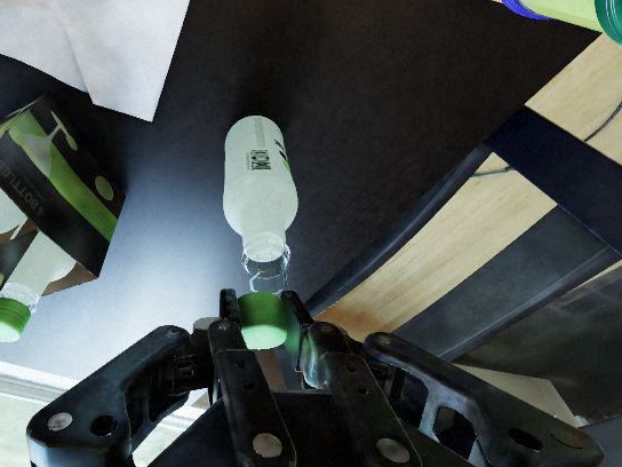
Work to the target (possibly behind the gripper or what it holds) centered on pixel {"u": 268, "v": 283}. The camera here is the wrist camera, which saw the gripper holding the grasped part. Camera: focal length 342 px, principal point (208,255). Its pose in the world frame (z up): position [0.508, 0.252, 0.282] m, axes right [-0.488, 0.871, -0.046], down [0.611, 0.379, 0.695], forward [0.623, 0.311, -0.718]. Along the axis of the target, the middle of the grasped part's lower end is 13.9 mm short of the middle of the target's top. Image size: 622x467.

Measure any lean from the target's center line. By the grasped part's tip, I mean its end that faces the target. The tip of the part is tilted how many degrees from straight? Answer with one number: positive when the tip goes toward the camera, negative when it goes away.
+6°

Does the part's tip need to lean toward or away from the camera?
It needs to lean away from the camera.

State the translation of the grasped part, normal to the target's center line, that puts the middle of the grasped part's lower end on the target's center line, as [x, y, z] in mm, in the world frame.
[-3.8, 4.9, 0.0]

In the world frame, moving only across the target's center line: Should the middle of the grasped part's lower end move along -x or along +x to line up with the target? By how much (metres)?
0.0038 m -x

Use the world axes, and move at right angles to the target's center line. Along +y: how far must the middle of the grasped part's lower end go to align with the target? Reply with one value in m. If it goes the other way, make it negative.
+0.0049

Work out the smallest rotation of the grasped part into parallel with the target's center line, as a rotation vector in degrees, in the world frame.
[4, -5, 0]

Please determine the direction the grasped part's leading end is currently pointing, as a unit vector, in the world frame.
[-0.08, -0.07, -0.99]
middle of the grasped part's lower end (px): (258,305)
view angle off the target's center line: 49°
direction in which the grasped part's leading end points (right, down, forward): [0.02, -0.77, 0.64]
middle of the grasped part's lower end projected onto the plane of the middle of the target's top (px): (256,284)
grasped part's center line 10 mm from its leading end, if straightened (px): (259,322)
